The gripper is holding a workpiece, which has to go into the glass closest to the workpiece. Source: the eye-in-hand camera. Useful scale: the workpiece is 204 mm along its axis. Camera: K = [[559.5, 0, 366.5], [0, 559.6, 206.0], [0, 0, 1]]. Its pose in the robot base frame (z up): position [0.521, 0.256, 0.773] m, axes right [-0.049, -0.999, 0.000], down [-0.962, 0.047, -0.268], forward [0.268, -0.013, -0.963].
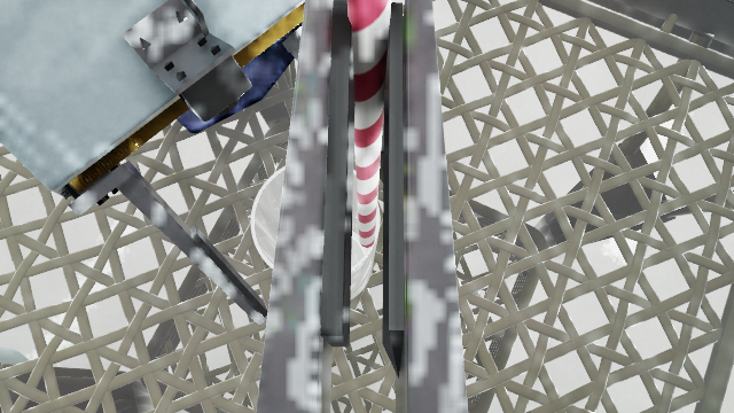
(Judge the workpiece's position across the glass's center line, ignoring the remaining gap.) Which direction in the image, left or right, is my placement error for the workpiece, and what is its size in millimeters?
Right, 23.0 mm

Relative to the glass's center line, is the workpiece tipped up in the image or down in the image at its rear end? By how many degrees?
up, 1 deg

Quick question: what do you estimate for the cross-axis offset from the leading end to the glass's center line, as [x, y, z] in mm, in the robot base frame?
[12.3, 22.4, 0.0]

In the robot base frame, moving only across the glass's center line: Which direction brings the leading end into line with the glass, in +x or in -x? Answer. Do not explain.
+x

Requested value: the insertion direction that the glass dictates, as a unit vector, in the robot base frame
[0.00, 0.00, -1.00]

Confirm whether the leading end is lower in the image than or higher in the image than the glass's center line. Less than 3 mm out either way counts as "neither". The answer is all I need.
lower

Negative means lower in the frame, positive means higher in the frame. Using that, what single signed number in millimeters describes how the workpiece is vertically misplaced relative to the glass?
-11.2 mm

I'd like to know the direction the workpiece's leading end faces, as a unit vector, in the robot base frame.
[-0.01, 0.00, -1.00]

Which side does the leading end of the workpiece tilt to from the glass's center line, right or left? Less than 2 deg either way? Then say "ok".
ok

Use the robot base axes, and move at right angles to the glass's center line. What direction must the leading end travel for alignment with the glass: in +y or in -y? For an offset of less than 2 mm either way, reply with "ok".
+y
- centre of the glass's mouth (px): (315, 218)
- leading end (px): (367, 240)
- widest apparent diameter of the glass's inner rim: 122 px
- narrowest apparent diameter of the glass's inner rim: 116 px
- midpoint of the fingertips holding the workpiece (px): (368, 48)
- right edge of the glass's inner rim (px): (376, 218)
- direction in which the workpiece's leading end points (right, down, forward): [0.00, 0.28, 0.96]
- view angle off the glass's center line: 15 deg
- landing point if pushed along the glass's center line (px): (367, 243)
